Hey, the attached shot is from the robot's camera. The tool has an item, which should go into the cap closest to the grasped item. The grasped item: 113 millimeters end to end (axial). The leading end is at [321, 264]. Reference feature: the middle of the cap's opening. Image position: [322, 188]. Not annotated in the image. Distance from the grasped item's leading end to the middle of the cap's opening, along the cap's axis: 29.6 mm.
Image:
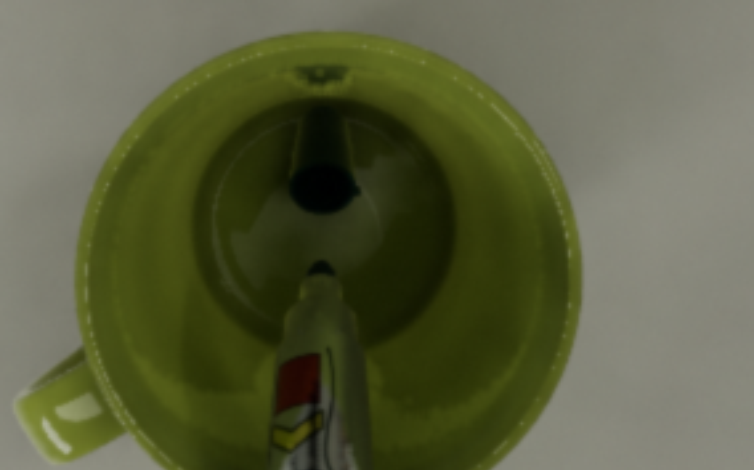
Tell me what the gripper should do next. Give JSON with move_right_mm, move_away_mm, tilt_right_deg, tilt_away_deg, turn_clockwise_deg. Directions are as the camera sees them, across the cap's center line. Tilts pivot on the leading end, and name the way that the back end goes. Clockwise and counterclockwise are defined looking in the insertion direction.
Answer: {"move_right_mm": 0.1, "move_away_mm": 2.0, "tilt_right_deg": 0, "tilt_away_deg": 0, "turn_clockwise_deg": 0}
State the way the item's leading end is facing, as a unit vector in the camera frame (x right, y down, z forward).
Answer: [0.02, -0.64, 0.77]
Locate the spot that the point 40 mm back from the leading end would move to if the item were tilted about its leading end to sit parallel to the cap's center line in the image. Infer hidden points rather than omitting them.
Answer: [319, 430]
